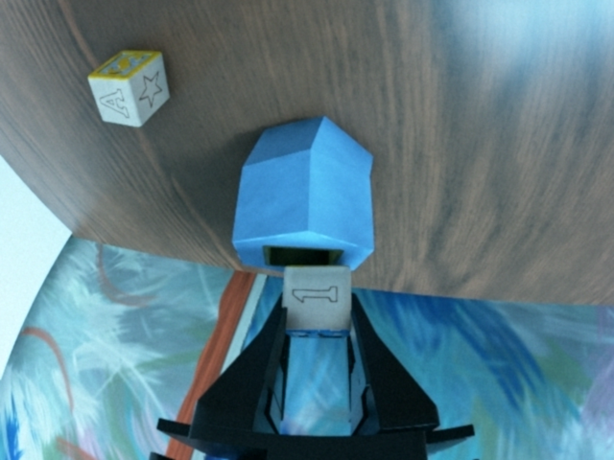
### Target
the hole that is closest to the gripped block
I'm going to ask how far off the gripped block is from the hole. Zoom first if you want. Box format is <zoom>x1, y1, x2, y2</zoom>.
<zoom>210, 190, 390, 370</zoom>
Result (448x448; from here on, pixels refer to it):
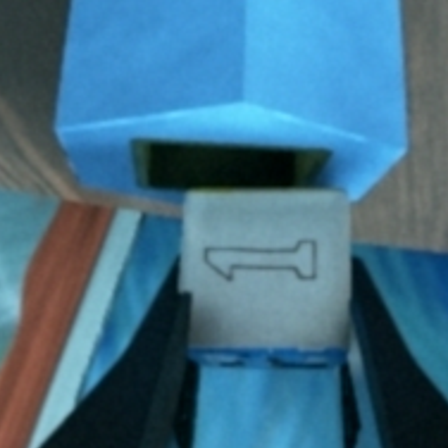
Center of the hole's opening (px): (226, 171)
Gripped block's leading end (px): (272, 211)
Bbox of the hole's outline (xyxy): [142, 141, 320, 195]
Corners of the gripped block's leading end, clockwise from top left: (183, 187), (349, 185), (347, 231), (209, 232)
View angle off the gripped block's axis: 73°
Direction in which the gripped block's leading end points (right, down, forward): [0.04, -0.90, 0.43]
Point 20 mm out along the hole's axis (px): (222, 274)
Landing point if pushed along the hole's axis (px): (272, 183)
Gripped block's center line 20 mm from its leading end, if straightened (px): (270, 310)

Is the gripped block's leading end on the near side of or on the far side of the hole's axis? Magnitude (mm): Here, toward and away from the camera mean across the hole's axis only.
8.1 mm to the far side

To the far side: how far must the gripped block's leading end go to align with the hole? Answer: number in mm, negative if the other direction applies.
-8.1

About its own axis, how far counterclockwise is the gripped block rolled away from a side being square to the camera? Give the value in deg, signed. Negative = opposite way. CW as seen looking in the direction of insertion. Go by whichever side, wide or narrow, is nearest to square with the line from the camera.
5

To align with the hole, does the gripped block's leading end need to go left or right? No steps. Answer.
Left

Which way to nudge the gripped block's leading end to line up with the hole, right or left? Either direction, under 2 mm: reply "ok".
Left

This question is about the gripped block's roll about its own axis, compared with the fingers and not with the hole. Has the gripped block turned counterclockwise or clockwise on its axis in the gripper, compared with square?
Counterclockwise

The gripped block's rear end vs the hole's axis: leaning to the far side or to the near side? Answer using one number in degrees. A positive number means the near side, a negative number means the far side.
4

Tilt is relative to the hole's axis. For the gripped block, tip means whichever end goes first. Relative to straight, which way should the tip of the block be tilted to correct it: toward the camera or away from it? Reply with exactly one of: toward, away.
toward

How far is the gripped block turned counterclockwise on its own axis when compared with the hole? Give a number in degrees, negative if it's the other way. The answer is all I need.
12
